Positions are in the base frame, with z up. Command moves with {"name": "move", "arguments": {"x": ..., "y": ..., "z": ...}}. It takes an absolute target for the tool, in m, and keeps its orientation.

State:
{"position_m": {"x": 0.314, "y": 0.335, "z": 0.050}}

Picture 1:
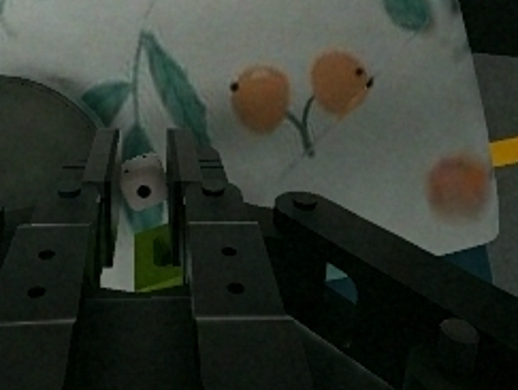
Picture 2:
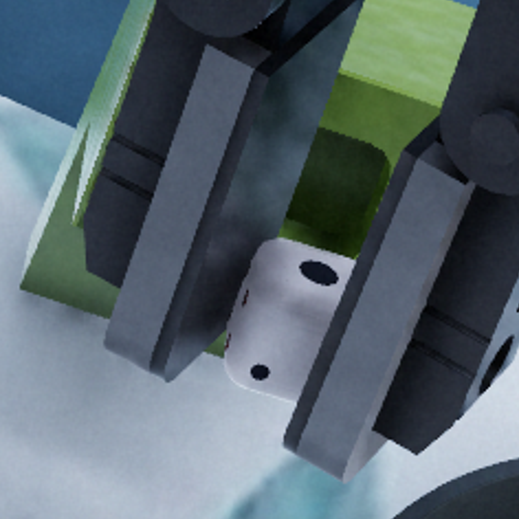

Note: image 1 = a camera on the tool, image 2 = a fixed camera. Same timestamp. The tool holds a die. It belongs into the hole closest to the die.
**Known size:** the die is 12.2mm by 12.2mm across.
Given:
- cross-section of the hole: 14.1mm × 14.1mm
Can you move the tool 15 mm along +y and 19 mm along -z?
{"name": "move", "arguments": {"x": 0.314, "y": 0.350, "z": 0.031}}
